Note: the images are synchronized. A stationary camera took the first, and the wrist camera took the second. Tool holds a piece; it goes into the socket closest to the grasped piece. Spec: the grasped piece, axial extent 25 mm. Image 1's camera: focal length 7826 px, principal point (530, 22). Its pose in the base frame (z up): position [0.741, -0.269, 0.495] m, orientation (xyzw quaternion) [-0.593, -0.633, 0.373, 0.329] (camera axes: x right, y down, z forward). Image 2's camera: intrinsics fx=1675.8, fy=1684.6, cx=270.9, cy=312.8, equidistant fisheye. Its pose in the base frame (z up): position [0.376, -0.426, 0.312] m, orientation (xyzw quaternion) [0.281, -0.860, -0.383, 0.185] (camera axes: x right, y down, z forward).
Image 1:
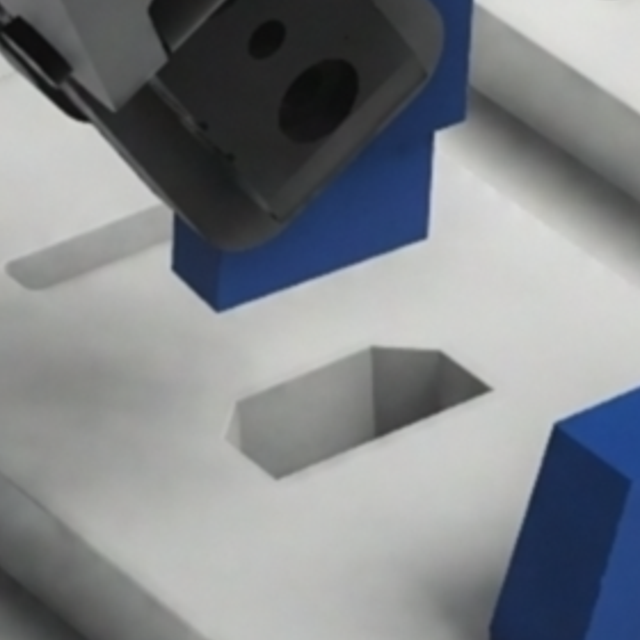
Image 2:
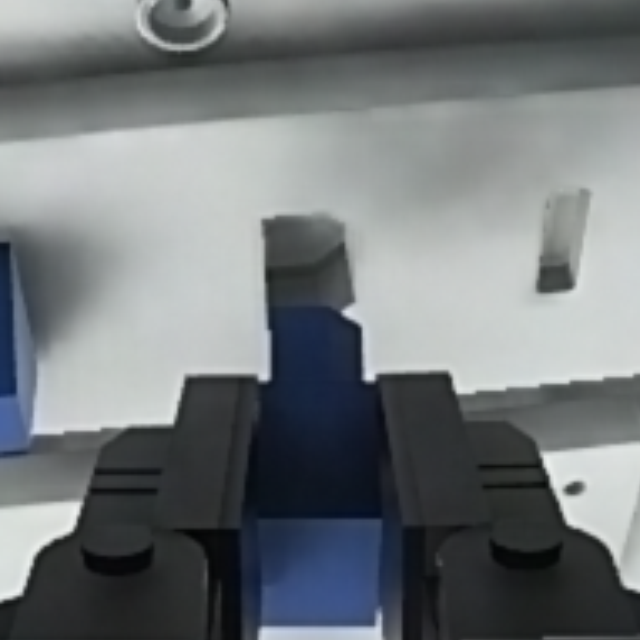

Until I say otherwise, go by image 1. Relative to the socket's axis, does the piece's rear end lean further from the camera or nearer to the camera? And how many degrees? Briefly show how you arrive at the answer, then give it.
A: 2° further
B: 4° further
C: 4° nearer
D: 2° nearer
If it were straight, the piece would be seen about 58° from end-on
It's seen about 54° from end-on
Its rear end leans 58 - 54 = 4° nearer to the camera, so its leading end points further from the camera
Answer: C
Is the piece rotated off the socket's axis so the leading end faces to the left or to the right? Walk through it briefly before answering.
Leading end at (287, 241)
10 mm back along its center line: (293, 125)
If it were straight, that would be at (281, 119)
The difference has a component of 11.5 px to the right
At about 14.42 px/mm, that's 11.5 / 14.42 = 0.8 mm
Its rear end leans asin(0.8 / 10) = 5° that way, so its leading end points to the left
Answer: left
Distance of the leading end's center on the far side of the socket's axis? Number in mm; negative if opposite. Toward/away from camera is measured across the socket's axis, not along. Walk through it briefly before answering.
Image 1: leading end at (287, 241), socket at (344, 402)
Image 2: leading end at (315, 359), socket at (310, 272)
Let g be the gap along the axis, d the offset away from image 1's camera, and s the offset to the right in image 1
s ≈ -3.5 mm
In image 1 it looks 11.4 mm out along the axis: 0.84 g + 0.54 d = 11.4
In image 2 it looks -0.9 mm across the axis (right is positive): 0.78 d - 0.62 s = -0.9
Solving: g = 16.1 mm, d = -3.9 mm
Answer: -3.9
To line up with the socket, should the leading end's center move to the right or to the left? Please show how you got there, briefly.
Leading end at (287, 241), socket at (344, 402)
Gap along the axis ≈ 16.2 mm
Pushed straight in, it lands at (297, 435)
Its miss has a component of 49.2 px to the left
Scale that way ≈ 14.03 px/mm
Offset = 49.2 / 14.03 = 3.5 mm
Answer: right
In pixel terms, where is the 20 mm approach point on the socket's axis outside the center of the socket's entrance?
(333, 163)
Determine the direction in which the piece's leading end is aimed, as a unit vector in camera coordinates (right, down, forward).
[-0.06, 0.83, 0.56]
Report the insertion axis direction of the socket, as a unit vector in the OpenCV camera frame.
[0.03, 0.86, 0.50]
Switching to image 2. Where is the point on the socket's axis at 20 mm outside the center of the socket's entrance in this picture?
(333, 417)
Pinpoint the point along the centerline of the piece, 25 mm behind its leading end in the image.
(318, 572)
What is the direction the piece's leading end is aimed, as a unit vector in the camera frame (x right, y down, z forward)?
[0.00, -0.79, 0.62]
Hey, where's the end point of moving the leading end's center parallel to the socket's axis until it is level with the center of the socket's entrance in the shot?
(297, 243)
